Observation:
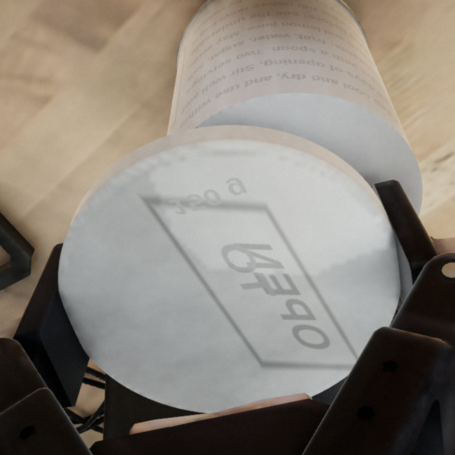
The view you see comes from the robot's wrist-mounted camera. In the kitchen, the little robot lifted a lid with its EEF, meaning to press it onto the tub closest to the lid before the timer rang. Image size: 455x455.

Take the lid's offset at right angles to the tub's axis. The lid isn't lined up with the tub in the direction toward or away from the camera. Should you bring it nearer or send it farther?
Farther
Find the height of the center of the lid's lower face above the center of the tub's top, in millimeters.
24.6 mm
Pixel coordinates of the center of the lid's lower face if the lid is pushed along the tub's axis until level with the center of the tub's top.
(233, 208)
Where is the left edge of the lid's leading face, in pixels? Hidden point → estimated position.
(67, 282)
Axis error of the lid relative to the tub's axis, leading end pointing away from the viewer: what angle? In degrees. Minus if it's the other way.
+8
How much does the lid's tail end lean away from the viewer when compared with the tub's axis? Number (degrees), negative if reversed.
-8
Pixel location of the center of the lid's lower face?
(232, 272)
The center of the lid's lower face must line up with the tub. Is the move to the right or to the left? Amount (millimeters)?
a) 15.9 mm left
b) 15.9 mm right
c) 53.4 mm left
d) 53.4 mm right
b
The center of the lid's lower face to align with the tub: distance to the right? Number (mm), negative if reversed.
+15.9
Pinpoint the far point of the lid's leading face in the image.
(242, 390)
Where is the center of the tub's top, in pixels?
(291, 208)
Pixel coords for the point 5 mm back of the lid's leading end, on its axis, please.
(232, 285)
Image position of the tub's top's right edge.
(422, 202)
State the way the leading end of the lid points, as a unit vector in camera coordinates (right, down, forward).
[-0.06, -0.44, 0.90]
